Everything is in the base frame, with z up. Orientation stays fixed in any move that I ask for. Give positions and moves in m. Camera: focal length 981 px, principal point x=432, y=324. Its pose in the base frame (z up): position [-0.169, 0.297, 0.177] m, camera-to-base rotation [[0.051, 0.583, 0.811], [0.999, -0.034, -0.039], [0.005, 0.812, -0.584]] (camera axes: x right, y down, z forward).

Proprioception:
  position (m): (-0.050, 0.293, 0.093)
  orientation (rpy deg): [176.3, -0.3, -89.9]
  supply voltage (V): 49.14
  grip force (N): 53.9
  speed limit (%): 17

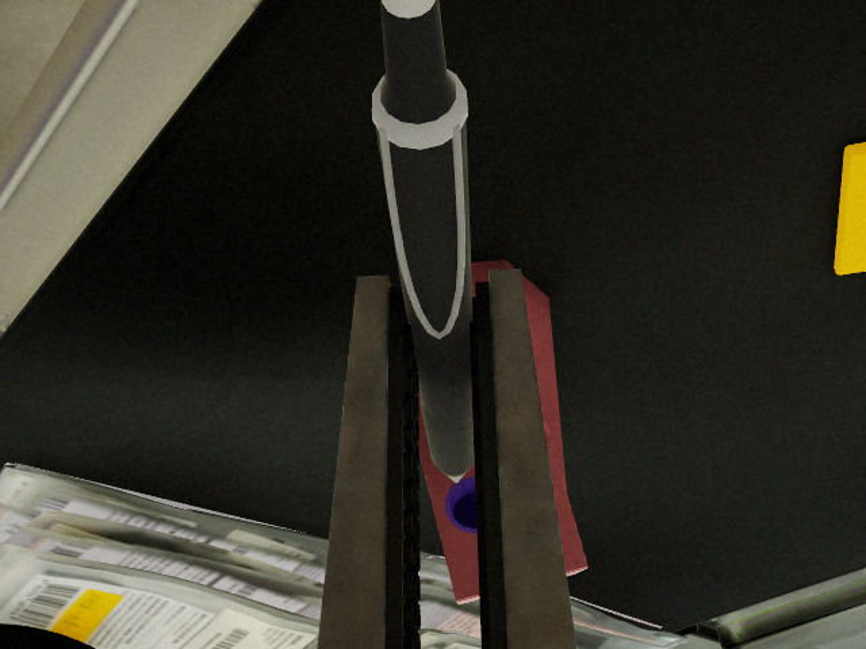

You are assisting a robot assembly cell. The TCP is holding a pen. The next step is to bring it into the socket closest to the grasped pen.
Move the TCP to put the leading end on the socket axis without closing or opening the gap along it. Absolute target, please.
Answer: (-0.049, 0.296, 0.097)
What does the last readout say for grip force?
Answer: 53.9 N
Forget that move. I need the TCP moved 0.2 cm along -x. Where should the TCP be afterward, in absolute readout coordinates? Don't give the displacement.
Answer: (-0.052, 0.293, 0.093)
